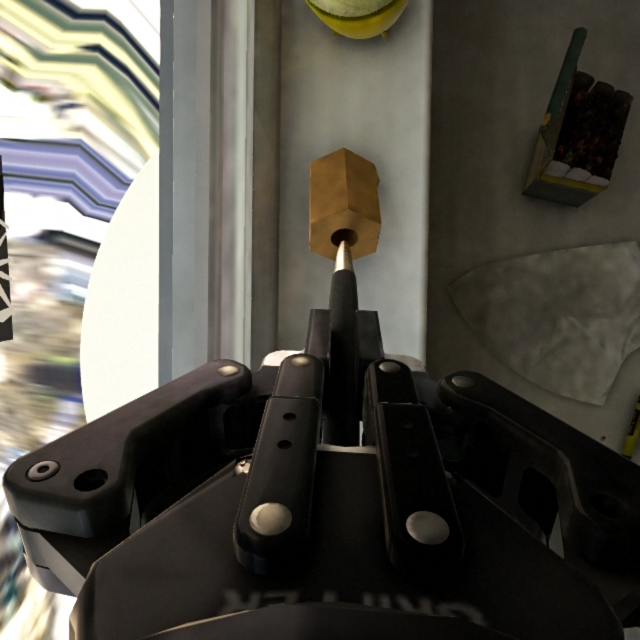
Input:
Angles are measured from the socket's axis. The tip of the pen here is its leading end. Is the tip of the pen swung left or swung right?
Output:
It's swung right.

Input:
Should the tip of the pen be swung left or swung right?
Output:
It should be swung left.

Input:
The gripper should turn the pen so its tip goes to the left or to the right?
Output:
So the tip goes to the left.

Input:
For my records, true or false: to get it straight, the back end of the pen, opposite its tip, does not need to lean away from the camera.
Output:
False

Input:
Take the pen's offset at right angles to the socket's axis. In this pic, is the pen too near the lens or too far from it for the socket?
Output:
Too near

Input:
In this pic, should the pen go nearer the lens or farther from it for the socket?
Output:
Farther

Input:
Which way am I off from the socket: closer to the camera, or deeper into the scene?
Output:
Closer to the camera.
